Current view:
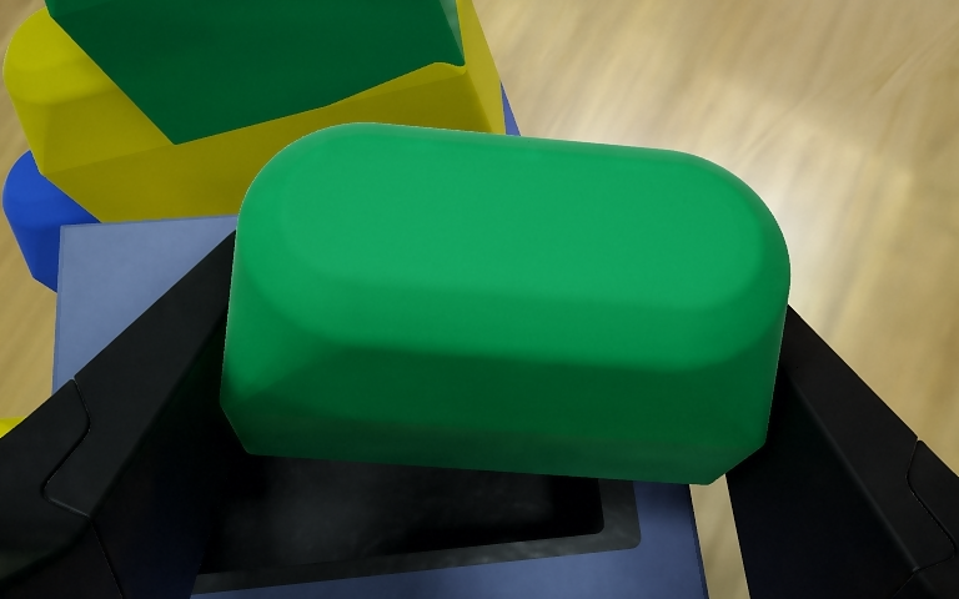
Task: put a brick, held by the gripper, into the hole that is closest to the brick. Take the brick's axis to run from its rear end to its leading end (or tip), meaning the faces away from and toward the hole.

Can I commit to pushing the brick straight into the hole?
Not yet. Tilt the brick's rear end 7° toward the bottom of the picture, pivoting on its leading end. Twist it 9° anticlockwise, as seen from its rear end. Shift the brick 16 mm to the left and 10 mm toward the bottom of the picture. Then slide it straight in.
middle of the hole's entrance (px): x=374, y=441
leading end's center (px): x=487, y=361
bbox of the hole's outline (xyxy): [145, 320, 605, 580]
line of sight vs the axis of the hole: 10°
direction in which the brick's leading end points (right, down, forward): [-0.09, 0.43, 0.90]

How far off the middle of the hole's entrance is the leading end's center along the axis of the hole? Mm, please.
Unclear when looking along the axis: roughly 0 to 13 mm. A side view would settle it.
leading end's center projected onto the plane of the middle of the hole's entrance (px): x=482, y=376
